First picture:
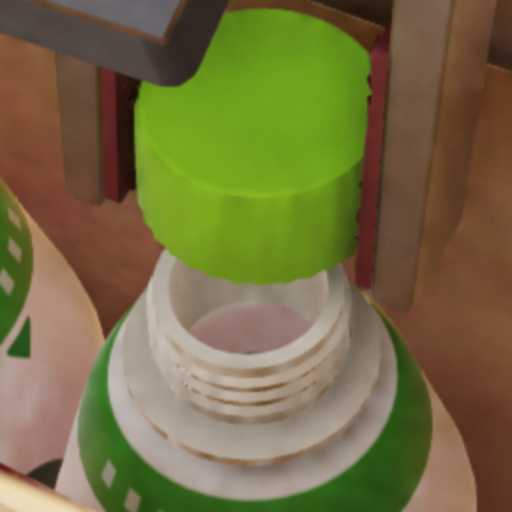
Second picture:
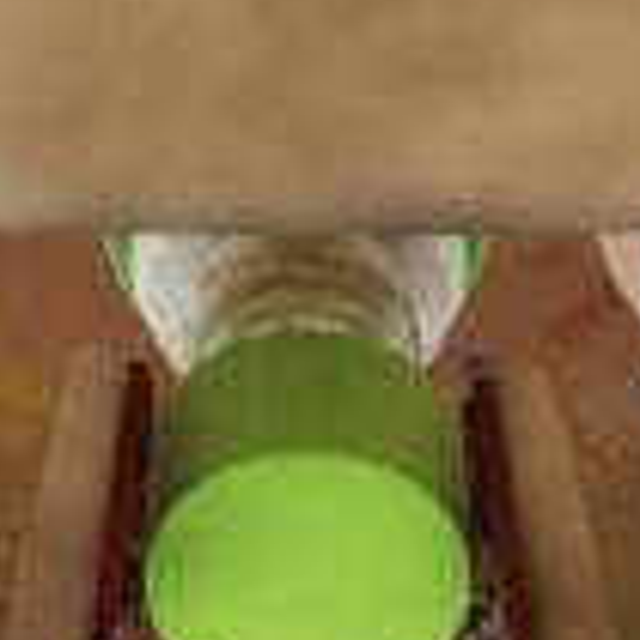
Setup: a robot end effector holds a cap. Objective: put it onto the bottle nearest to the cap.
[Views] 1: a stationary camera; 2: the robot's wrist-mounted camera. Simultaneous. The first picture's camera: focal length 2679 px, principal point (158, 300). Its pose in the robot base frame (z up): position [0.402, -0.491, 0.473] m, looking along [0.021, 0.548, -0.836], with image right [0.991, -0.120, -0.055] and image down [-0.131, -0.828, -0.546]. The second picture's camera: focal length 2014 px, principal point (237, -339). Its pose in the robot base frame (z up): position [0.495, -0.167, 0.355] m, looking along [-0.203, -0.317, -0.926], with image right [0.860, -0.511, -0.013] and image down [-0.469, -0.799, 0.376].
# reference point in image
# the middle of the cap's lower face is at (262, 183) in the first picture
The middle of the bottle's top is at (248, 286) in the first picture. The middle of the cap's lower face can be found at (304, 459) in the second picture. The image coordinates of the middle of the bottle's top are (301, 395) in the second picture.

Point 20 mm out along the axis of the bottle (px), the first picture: (243, 196)
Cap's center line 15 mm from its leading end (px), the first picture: (261, 105)
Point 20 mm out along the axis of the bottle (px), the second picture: (305, 541)
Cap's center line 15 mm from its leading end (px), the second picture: (307, 573)
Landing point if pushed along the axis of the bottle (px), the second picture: (302, 353)
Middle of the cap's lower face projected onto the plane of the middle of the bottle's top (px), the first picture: (265, 252)

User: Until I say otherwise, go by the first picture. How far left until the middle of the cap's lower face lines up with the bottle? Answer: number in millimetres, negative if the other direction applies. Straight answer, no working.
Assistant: 2.4

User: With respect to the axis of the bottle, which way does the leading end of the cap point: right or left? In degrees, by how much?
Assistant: Left, 1.1°

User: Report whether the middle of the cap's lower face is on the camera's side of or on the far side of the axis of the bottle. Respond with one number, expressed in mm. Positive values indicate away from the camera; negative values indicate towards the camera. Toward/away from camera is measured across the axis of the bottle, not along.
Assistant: 5.2

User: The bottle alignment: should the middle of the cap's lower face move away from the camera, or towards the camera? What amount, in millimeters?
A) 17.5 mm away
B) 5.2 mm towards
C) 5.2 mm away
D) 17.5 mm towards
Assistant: B

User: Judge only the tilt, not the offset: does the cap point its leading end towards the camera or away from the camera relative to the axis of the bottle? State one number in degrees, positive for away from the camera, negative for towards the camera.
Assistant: -2.9

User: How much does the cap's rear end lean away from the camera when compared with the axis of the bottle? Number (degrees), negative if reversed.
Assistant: 2.9

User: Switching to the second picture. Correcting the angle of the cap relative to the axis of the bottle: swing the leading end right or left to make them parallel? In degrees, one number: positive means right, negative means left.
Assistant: -0.1

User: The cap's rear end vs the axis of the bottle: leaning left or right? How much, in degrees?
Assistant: Left, 0.1°

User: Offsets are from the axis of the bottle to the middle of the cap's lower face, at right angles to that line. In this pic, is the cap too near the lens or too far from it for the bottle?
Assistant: Too near

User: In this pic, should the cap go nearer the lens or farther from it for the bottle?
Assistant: Farther

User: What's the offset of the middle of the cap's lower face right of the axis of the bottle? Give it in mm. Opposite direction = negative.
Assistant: 0.2
